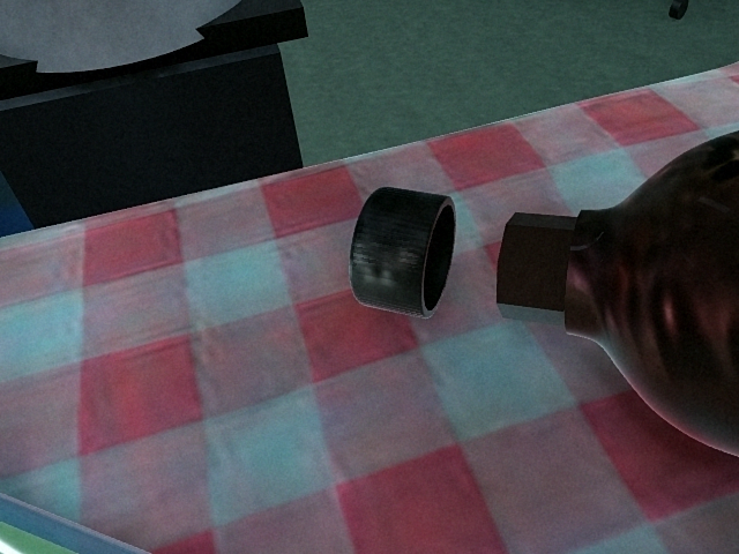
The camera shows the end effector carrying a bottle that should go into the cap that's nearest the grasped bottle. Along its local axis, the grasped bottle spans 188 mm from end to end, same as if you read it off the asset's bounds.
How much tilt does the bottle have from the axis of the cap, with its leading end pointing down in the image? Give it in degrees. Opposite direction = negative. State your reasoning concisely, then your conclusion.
Leading end at (508, 265)
30 mm back along its center line: (655, 280)
If it were straight, that would be at (653, 291)
The difference has a component of 11.0 px up in the image
At about 4.88 px/mm, that's 11.0 / 4.88 = 2.3 mm
Its back end leans asin(2.3 / 30) = 4° that way, so its leading end points down in the image
Answer: 4

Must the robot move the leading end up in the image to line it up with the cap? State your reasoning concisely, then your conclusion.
Leading end at (508, 265), cap at (439, 258)
Gap along the axis ≈ 15.8 mm
Pushed straight in, it lands at (439, 252)
Its miss has a component of 5.3 px up in the image
Scale that way ≈ 4.37 px/mm
Offset = 5.3 / 4.37 = 1.2 mm
Answer: no

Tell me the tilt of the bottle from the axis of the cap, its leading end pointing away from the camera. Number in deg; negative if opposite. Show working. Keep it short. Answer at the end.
If it were straight, the bottle would be seen about 83° from end-on
It's seen about 78° from end-on
Its back end leans 83 - 78 = 5° closer to the camera, so its leading end points farther from the camera
Answer: 5
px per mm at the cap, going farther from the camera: 1.0
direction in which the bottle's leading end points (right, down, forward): [-0.91, -0.11, 0.40]
